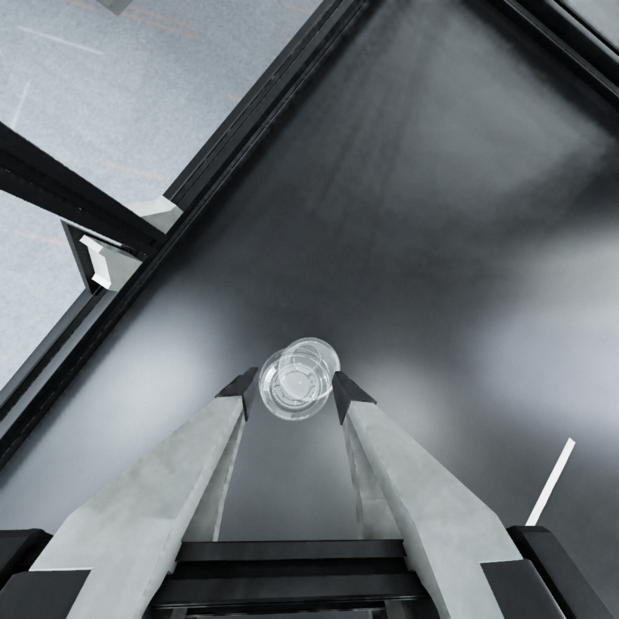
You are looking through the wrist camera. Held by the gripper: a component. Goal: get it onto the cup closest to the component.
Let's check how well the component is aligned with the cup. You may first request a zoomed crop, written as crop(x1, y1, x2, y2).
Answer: crop(230, 290, 400, 460)
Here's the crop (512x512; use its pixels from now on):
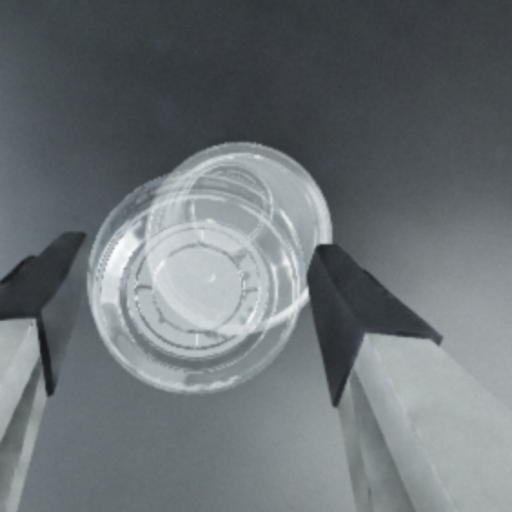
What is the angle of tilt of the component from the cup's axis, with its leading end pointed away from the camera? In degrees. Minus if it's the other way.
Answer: -6
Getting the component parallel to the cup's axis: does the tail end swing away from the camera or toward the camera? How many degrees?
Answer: 6° toward
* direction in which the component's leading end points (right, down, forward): [-0.07, -0.07, 0.99]
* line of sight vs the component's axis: 24°
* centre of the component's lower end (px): (197, 278)
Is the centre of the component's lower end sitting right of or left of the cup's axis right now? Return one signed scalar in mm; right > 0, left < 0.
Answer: -11.2
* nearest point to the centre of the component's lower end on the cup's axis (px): (243, 246)
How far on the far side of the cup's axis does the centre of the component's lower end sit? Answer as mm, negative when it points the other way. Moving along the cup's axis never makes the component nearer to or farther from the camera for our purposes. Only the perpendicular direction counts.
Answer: +4.2
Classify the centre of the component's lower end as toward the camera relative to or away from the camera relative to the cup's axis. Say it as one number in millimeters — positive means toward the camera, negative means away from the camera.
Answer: -4.2
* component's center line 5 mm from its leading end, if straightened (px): (198, 286)
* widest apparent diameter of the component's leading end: 220 px
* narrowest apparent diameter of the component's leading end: 213 px
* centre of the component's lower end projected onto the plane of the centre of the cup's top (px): (196, 269)
